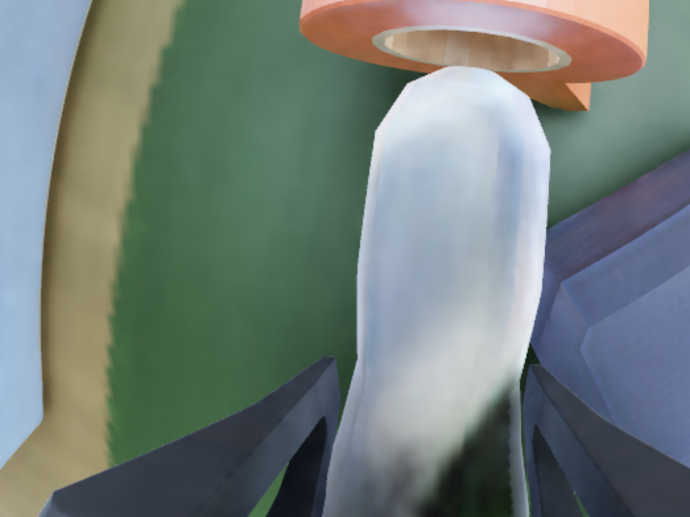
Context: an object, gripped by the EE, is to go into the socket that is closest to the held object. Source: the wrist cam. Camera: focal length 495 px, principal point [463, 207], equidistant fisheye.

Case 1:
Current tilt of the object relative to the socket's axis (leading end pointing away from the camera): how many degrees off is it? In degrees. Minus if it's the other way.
-1
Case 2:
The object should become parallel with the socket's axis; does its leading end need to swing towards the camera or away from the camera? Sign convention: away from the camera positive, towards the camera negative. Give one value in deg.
1
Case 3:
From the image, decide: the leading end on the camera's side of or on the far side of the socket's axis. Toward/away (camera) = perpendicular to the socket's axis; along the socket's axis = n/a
camera's side
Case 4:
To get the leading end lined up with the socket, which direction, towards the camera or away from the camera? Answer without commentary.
away
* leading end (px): [470, 71]
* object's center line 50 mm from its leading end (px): [444, 317]
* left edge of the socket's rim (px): [384, 45]
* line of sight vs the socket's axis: 78°
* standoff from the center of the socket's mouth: 4.2 mm
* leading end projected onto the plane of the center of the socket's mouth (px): [472, 50]
